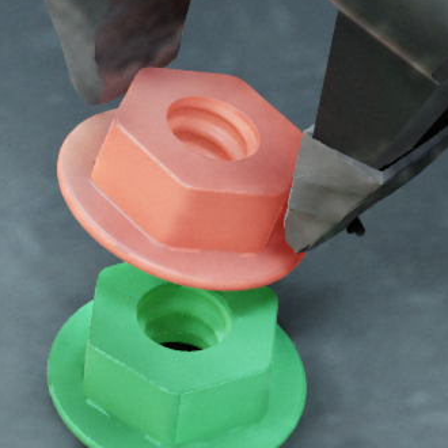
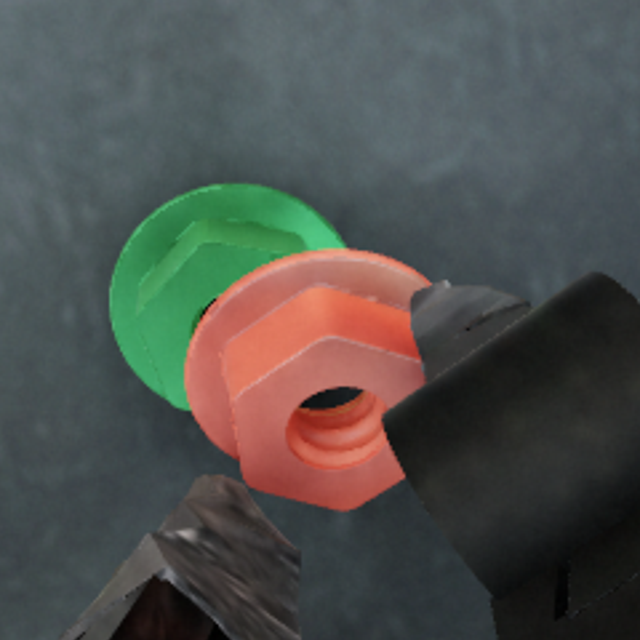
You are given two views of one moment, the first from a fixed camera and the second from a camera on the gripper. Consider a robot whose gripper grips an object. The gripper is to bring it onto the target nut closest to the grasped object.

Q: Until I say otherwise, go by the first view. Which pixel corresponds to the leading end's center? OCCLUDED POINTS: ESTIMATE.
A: (182, 202)
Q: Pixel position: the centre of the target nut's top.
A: (185, 315)
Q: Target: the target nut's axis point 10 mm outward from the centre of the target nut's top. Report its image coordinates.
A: (191, 261)
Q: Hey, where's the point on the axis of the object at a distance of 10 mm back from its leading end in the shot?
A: (206, 144)
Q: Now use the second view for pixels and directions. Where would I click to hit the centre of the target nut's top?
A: (237, 336)
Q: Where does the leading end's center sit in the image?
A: (323, 364)
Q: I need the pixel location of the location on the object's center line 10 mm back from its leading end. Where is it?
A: (335, 414)
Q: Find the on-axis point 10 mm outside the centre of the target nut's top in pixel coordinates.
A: (240, 366)
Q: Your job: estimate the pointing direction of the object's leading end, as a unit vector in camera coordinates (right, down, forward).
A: [-0.10, -0.58, 0.81]
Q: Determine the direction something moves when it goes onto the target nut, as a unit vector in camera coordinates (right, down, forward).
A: [-0.04, -0.37, 0.93]
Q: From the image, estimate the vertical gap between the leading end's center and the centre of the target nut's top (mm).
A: 11
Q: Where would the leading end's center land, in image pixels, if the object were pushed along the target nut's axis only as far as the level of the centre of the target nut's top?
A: (315, 332)
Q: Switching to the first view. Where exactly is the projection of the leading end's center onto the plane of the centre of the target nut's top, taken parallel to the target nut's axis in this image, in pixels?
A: (175, 260)
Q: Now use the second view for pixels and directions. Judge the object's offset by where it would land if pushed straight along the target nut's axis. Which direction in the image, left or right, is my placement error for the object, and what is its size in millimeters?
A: Right, 10 mm
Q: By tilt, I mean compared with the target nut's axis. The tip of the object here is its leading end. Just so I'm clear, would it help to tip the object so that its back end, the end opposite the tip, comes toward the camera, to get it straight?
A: Yes
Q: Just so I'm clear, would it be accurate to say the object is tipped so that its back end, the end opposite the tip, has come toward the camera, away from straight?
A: No
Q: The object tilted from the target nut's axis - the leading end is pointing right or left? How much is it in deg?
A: 1 degree left
